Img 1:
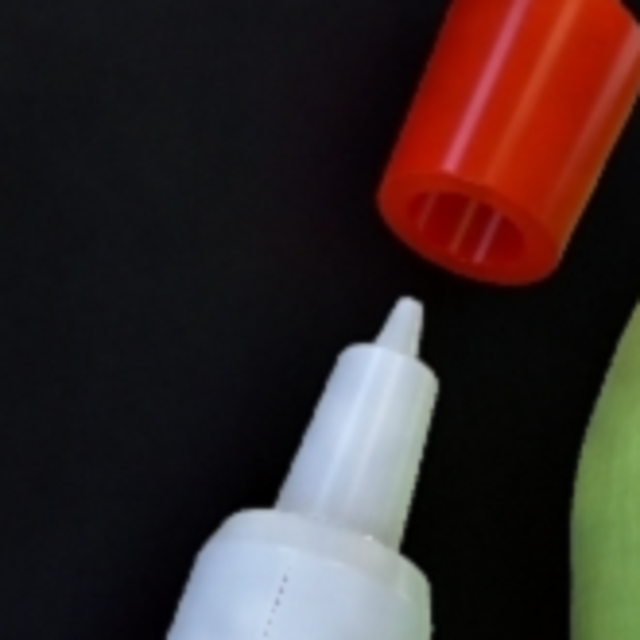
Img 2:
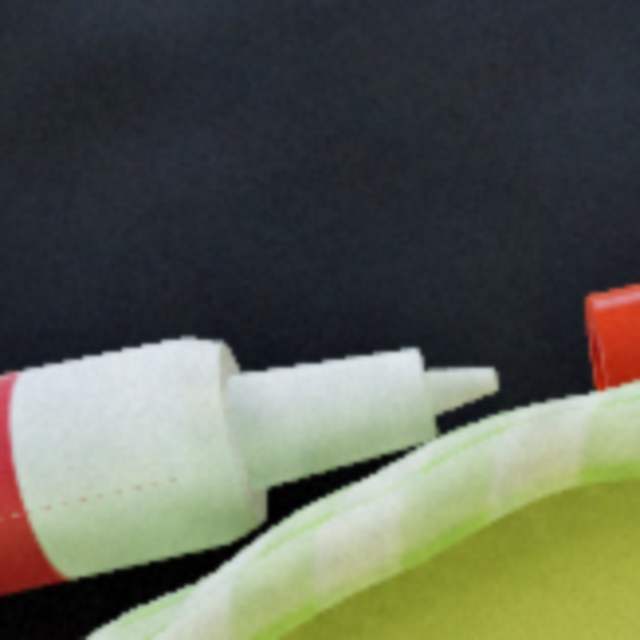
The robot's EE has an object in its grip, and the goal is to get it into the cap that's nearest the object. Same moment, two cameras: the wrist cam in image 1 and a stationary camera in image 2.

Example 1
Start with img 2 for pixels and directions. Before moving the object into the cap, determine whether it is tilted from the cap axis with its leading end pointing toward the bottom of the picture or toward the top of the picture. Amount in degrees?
up, 2°
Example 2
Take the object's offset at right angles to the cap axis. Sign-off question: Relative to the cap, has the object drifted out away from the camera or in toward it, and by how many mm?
Out away from the camera, 0.6 mm
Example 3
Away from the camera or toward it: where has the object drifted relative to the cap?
Away from it
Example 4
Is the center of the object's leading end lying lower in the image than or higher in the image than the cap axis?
higher
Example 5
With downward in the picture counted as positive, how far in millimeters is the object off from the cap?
-2.2 mm
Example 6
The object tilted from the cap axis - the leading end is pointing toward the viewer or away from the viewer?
away
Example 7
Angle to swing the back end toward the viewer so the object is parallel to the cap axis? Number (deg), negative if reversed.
-4
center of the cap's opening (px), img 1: (466, 230)
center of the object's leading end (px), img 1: (411, 302)
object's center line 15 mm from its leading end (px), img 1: (355, 470)
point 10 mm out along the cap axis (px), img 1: (423, 328)
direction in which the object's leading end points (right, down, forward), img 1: [0.29, -0.80, 0.52]
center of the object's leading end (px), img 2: (496, 378)
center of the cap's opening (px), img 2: (601, 386)
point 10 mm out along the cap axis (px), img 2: (490, 405)
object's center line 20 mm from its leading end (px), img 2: (269, 427)
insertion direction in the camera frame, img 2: [0.98, -0.17, 0.06]
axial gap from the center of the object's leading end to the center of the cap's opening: 9.0 mm
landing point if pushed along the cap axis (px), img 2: (597, 361)
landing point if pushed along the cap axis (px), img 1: (450, 213)
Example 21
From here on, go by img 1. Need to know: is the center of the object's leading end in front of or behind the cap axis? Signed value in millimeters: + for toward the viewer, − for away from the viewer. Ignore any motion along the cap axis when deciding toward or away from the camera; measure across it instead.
1.6
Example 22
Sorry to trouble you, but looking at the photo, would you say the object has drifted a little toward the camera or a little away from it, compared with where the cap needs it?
toward
